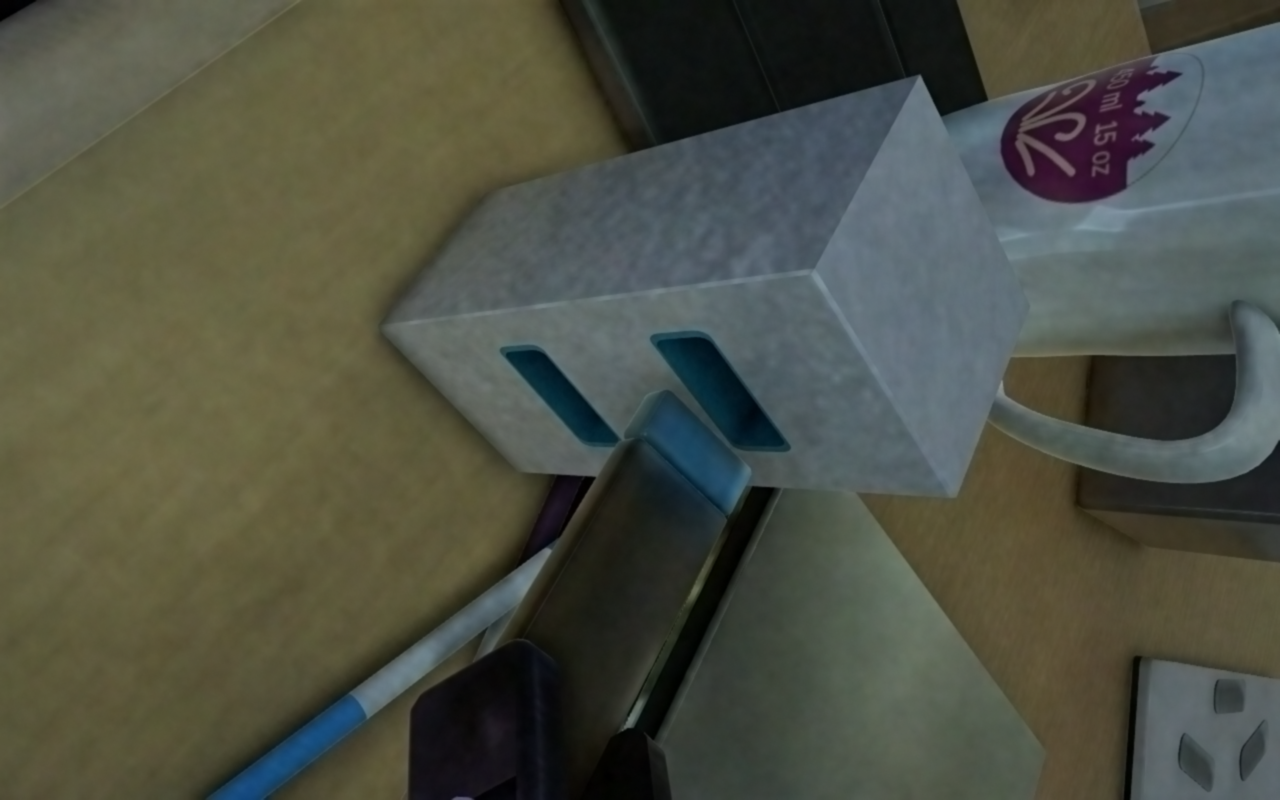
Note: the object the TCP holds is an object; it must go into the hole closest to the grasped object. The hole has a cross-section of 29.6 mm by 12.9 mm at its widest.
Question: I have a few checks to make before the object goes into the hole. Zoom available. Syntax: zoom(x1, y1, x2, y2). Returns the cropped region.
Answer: zoom(500, 250, 1000, 750)
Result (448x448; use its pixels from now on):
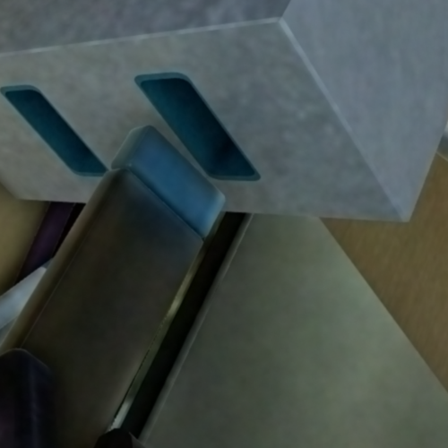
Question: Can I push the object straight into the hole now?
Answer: No. Turn the object 11 degrees clockwise, as seen from its tail end. Then push it straight in.
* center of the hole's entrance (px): (198, 129)
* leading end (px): (181, 162)
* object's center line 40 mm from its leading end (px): (83, 336)
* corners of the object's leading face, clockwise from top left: (130, 125), (152, 120), (230, 197), (207, 200)
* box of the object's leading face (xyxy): [130, 120, 230, 200]
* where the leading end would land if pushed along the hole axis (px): (199, 129)
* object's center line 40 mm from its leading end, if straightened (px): (83, 336)
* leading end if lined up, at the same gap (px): (180, 162)
